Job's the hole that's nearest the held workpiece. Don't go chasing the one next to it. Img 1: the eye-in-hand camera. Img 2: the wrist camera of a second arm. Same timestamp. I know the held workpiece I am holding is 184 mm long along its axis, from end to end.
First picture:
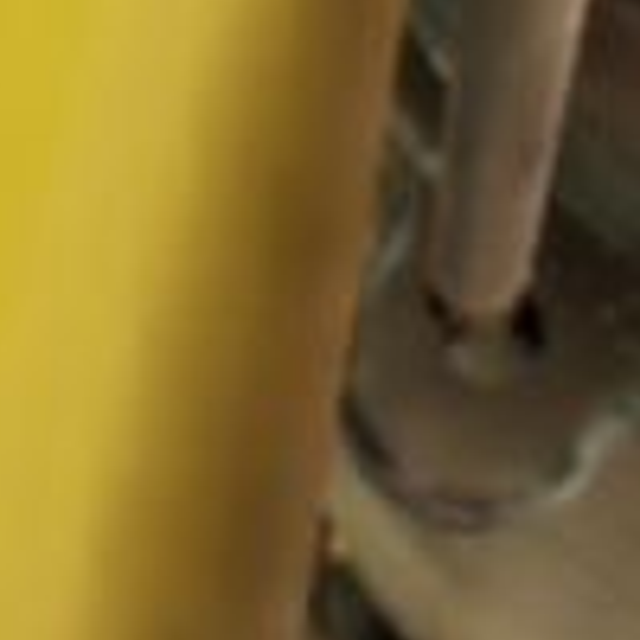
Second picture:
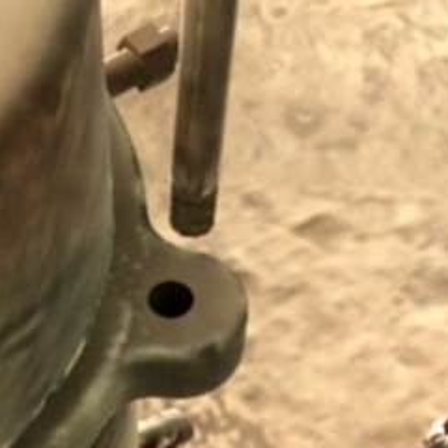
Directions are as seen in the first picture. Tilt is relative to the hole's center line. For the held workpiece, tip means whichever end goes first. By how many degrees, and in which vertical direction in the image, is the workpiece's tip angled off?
2° up

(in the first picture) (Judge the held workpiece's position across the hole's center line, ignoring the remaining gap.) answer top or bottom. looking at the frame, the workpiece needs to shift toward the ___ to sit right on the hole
top

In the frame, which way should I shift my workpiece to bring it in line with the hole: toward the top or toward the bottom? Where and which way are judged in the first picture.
top

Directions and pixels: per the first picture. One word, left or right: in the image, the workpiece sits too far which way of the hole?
left

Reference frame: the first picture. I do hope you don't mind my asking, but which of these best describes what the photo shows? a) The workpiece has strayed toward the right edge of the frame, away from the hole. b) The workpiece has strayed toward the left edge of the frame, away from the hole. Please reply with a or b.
b
